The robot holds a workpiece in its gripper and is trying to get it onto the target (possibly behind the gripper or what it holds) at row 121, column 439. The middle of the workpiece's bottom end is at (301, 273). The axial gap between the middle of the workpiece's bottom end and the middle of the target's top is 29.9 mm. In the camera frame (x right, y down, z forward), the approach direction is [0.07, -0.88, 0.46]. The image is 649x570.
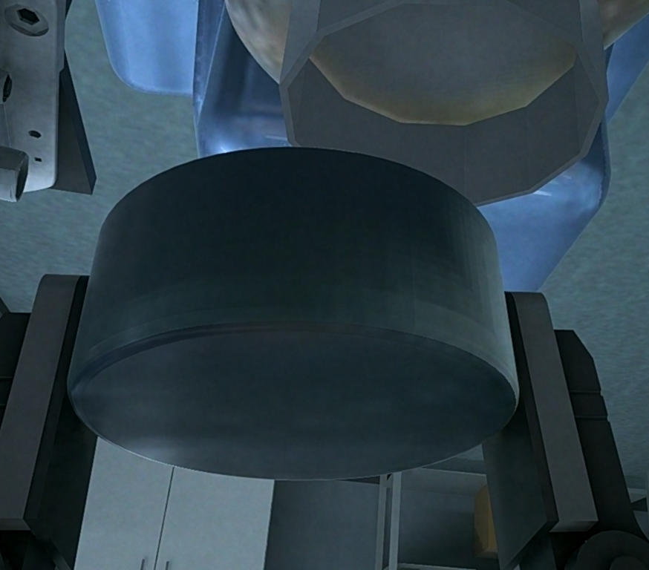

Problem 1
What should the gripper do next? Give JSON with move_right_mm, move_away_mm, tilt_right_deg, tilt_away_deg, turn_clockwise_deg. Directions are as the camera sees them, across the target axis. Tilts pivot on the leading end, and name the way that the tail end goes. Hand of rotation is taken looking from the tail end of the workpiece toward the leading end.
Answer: {"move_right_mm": 20.5, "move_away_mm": -2.6, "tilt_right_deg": -5, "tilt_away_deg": 3, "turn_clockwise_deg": 0}
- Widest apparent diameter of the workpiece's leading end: 399 px
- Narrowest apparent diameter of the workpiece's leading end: 209 px
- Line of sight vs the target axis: 50°
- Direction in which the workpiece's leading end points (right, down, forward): [-0.02, -0.87, 0.50]
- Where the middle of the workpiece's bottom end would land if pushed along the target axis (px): (320, 122)
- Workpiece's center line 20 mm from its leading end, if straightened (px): (286, 395)
